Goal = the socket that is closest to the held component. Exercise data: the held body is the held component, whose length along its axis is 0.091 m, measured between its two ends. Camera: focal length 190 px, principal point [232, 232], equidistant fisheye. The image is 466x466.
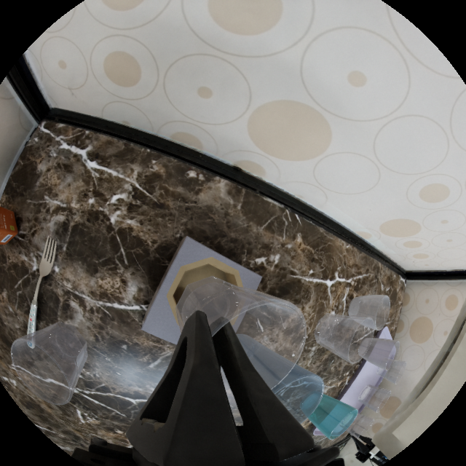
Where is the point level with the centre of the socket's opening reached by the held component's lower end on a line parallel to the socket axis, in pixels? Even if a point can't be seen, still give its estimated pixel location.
[206, 305]
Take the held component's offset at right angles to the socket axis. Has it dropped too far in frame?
Yes
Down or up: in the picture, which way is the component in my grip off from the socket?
down
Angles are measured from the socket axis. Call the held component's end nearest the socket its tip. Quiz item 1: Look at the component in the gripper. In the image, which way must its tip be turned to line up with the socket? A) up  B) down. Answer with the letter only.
B
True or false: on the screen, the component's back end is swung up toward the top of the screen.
False
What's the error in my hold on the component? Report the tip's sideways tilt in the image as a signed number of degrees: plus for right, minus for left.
-6°
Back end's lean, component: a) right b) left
a
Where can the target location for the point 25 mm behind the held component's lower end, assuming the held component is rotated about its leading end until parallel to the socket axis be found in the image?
[214, 314]
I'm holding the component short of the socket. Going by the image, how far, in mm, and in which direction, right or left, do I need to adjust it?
2.0 mm, right
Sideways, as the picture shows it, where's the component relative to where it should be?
Too far left
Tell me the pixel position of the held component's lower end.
[208, 307]
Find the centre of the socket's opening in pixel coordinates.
[208, 298]
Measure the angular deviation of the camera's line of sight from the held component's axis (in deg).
30
